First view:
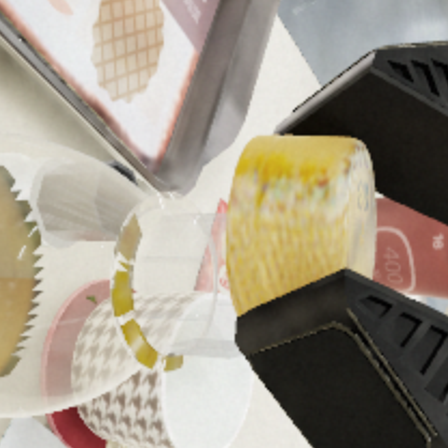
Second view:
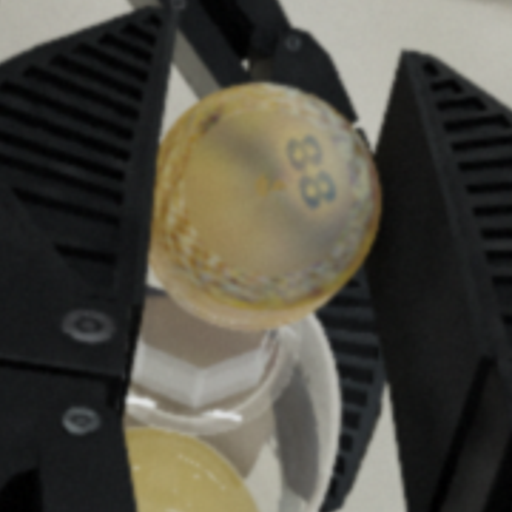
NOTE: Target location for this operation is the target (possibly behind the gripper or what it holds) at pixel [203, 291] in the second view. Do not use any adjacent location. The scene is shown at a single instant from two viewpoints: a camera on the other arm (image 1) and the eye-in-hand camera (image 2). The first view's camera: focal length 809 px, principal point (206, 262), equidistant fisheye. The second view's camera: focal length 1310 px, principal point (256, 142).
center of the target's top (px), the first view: (244, 284)
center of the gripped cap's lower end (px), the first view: (256, 233)
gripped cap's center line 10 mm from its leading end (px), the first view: (319, 235)
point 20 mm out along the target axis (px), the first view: (356, 288)
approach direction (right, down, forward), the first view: [-0.84, -0.02, 0.54]
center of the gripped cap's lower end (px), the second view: (249, 220)
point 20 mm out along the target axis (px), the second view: (216, 231)
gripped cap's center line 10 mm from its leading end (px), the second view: (260, 203)
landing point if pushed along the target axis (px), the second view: (244, 237)
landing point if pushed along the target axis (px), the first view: (226, 233)
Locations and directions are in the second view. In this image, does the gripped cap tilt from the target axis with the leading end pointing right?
no
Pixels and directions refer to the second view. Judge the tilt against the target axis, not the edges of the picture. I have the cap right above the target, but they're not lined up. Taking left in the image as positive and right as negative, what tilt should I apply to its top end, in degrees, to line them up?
5°
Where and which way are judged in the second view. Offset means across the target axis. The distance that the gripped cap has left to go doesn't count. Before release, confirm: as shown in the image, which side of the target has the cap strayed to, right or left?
Right
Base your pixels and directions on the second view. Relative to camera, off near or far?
Far
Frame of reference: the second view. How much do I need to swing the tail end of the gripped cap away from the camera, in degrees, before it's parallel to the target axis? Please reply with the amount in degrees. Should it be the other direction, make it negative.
11
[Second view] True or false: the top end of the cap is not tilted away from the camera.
True
